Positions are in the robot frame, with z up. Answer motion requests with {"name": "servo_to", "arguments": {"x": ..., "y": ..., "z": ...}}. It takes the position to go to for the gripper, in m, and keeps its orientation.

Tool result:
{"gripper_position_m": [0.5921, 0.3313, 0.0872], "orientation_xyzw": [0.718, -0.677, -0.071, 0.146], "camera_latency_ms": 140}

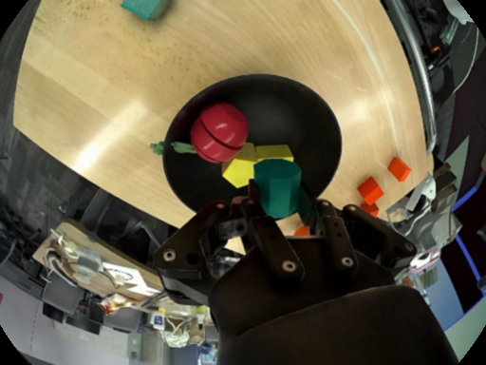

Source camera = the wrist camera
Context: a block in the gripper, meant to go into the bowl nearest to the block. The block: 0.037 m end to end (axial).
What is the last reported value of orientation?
[0.718, -0.677, -0.071, 0.146]
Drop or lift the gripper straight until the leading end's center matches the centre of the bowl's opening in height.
{"name": "servo_to", "arguments": {"x": 0.5921, "y": 0.3313, "z": 0.0819}}
